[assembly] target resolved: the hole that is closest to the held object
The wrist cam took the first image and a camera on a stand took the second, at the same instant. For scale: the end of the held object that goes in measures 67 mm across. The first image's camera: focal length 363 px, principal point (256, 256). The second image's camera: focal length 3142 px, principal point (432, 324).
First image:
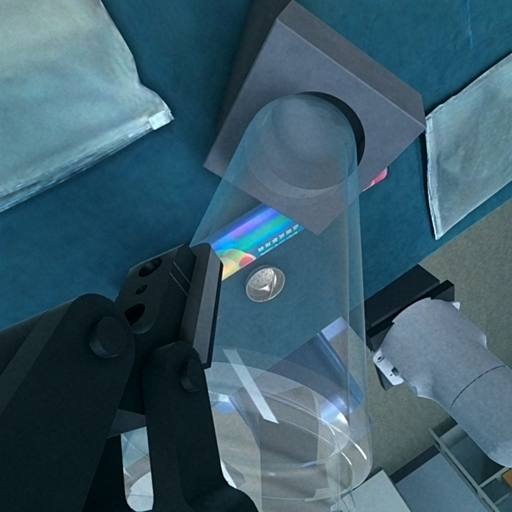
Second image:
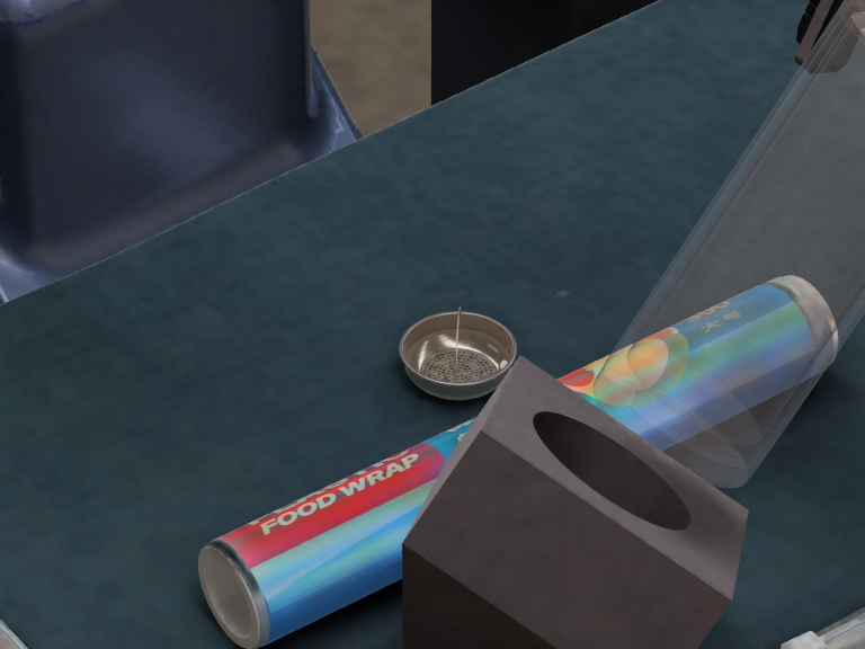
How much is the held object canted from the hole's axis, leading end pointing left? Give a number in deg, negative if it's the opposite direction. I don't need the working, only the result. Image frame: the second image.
-1
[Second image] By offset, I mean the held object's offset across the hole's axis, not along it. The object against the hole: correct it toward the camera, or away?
away
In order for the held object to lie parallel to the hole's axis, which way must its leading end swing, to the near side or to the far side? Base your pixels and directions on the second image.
Near side
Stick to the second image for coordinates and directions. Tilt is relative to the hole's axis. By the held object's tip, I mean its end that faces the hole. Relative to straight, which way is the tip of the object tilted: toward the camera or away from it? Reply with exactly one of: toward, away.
away
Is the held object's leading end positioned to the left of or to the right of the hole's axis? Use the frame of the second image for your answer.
Right
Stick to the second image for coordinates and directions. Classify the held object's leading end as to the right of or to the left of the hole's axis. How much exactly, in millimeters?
8.9 mm right
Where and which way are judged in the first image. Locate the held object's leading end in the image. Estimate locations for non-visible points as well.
(298, 150)
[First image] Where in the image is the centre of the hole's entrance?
(310, 145)
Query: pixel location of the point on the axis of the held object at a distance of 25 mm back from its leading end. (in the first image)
(294, 171)
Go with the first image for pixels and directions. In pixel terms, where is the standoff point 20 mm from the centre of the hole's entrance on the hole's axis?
(305, 160)
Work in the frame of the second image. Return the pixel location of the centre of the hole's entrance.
(612, 470)
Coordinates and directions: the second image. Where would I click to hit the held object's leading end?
(669, 431)
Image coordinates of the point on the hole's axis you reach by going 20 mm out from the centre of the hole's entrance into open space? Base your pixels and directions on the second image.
(643, 427)
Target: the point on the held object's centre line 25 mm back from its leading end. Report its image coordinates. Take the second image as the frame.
(706, 377)
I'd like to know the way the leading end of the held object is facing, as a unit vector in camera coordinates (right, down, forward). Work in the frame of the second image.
[-0.50, 0.79, 0.34]
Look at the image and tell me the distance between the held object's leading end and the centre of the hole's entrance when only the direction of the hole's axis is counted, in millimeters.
25.9
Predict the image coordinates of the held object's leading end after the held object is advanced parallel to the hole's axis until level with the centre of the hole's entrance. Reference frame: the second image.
(629, 487)
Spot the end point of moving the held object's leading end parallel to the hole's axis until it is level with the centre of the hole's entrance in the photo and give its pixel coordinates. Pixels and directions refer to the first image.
(305, 131)
